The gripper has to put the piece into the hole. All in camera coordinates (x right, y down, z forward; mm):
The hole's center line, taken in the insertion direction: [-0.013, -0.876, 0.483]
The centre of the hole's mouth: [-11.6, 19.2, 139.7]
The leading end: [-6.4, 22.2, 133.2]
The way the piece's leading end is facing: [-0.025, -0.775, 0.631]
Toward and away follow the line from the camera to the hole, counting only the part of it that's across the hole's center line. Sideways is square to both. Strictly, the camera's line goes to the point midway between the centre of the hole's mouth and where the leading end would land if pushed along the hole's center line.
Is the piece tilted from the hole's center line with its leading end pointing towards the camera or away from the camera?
Away

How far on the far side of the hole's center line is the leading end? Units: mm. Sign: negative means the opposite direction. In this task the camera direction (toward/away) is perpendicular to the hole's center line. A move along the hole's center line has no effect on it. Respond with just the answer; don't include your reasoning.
-4.6

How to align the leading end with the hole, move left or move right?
Left
